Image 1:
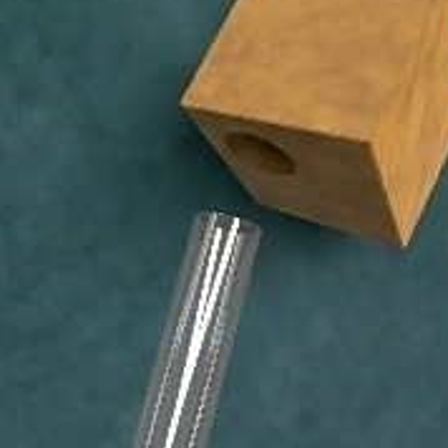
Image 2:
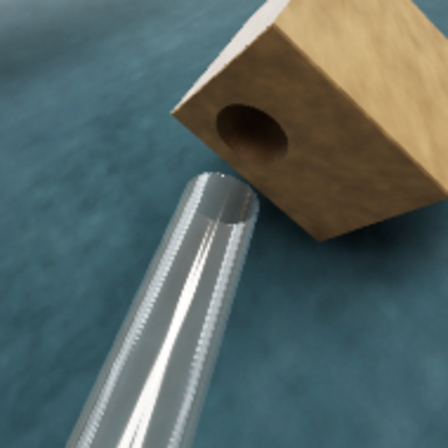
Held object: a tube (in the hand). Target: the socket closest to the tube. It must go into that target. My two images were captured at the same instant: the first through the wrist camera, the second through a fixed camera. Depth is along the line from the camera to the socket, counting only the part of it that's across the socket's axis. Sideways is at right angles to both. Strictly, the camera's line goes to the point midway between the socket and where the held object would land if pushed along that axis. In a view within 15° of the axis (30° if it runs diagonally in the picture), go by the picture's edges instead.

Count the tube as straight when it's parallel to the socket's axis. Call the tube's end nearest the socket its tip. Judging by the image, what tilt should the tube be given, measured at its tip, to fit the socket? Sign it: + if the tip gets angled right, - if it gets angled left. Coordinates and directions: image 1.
12°
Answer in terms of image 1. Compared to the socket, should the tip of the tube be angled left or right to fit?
Right.
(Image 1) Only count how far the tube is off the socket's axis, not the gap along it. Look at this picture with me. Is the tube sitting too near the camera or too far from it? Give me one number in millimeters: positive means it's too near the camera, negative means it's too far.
-2.5 mm
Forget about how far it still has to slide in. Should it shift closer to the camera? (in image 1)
Yes
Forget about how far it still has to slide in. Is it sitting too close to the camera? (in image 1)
No
